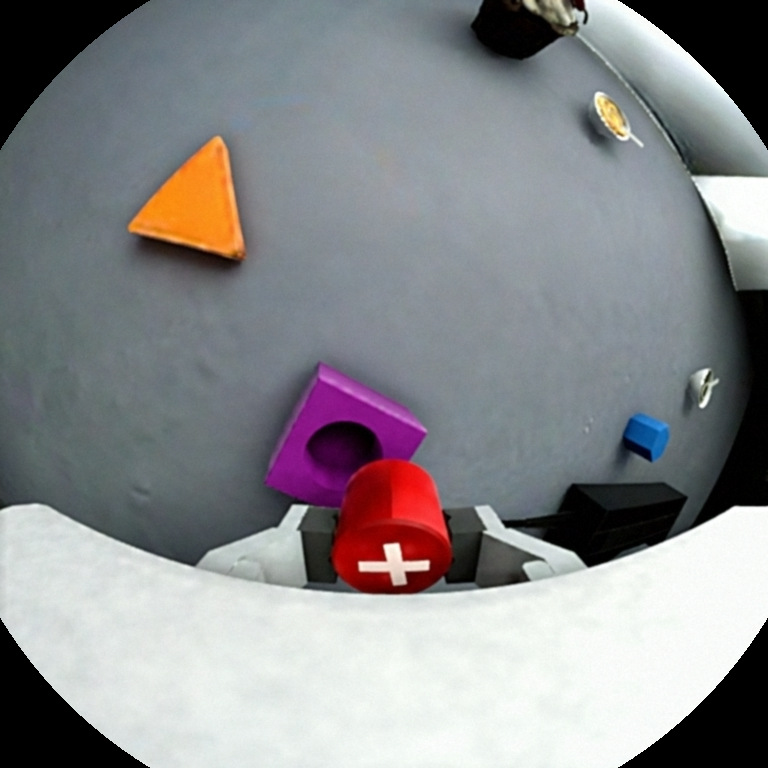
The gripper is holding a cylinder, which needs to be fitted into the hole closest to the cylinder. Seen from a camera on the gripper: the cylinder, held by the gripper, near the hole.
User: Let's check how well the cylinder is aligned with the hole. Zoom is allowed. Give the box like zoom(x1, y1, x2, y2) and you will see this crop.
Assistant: zoom(290, 360, 540, 610)
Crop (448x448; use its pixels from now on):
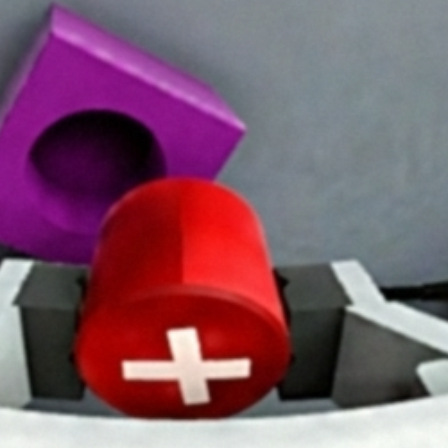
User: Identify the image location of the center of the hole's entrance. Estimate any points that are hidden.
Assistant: (96, 175)
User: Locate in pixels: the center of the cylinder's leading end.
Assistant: (180, 247)
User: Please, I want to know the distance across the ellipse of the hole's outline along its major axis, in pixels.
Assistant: 142 px
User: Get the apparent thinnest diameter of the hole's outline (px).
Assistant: 124 px
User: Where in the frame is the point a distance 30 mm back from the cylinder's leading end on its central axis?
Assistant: (182, 364)
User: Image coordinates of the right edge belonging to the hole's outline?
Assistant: (165, 156)
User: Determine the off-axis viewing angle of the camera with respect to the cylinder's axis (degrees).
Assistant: 36°
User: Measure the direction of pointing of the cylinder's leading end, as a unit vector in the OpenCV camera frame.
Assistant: [0.01, -0.25, 0.97]
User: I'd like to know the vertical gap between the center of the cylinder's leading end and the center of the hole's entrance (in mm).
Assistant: 24.7 mm
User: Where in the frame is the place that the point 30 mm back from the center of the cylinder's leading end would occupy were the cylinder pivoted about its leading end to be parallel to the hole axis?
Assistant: (226, 360)
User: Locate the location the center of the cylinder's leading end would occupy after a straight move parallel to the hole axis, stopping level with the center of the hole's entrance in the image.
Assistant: (156, 184)
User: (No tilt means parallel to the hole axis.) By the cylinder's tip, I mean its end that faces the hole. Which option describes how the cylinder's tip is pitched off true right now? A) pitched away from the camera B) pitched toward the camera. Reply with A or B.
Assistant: A
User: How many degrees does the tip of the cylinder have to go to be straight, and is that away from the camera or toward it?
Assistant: 3°, toward the camera
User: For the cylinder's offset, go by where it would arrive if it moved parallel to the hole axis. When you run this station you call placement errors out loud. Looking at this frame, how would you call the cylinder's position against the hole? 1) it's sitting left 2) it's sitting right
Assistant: 2
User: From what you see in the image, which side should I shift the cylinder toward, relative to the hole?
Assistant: The left
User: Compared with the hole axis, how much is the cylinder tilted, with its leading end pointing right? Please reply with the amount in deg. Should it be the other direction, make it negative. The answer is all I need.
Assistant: 12
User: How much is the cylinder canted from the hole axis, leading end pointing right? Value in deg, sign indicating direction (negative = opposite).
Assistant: 12
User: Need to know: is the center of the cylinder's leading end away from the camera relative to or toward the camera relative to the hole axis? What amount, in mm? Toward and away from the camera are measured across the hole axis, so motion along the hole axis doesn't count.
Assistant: away, 6.3 mm
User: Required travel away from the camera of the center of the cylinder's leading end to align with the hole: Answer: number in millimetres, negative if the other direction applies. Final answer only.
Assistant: -6.3
